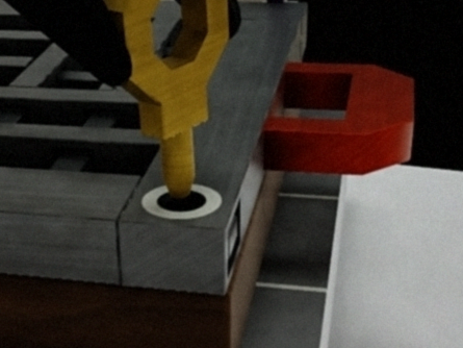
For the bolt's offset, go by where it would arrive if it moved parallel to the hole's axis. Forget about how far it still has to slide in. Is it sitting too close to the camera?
Yes
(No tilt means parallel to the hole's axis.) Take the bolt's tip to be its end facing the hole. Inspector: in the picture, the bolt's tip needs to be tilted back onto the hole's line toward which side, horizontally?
Left
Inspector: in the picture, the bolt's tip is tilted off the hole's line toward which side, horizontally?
Right
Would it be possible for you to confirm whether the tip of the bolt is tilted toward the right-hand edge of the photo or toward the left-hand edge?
It is tilted toward the right-hand edge.
